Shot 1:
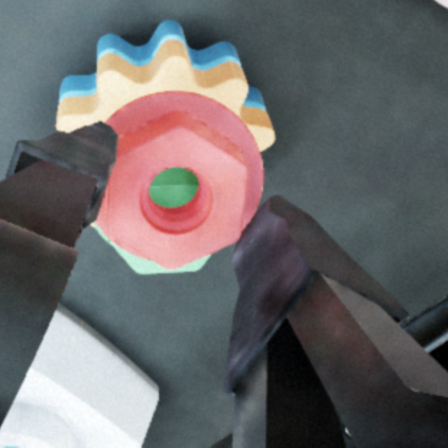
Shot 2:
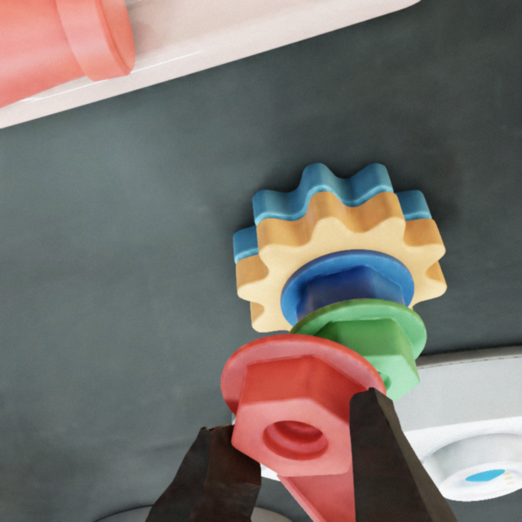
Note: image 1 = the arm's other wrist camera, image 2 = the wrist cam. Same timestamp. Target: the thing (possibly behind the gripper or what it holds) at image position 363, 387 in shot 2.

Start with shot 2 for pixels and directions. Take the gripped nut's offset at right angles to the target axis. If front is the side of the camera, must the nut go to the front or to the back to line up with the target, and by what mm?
To the back, 13 mm.
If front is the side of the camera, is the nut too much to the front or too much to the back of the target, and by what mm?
Too much to the front, 13 mm.
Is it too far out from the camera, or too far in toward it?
Too far in toward the camera, 13 mm.
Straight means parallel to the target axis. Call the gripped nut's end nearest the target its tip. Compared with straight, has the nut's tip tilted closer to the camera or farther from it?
Farther from the camera.
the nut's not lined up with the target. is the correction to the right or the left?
to the right
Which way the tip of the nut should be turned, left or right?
It should be turned to the left.
